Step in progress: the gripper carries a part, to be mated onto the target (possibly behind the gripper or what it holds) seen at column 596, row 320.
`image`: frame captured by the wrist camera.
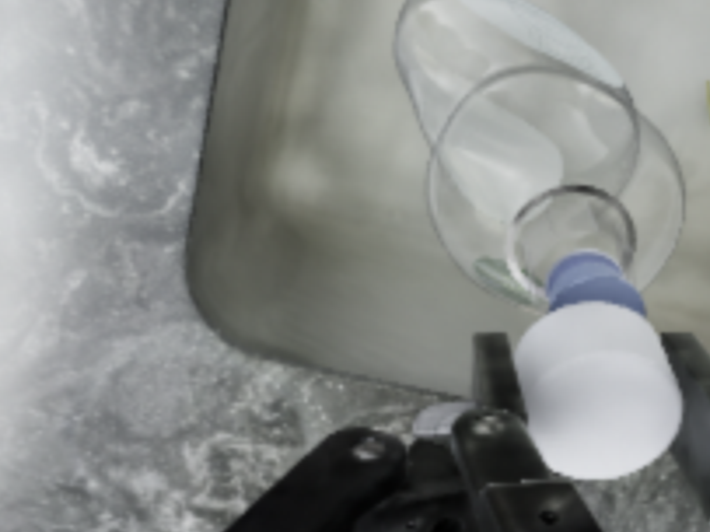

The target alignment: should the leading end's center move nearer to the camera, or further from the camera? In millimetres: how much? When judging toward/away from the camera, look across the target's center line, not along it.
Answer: nearer, 9.1 mm
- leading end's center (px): (586, 365)
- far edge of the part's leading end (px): (604, 421)
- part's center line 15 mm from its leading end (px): (600, 412)
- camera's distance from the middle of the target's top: 16.6 cm
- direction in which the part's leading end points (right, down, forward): [-0.05, -0.46, 0.89]
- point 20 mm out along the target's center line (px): (617, 379)
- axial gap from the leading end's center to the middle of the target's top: 1.7 mm
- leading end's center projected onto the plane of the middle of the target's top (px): (585, 361)
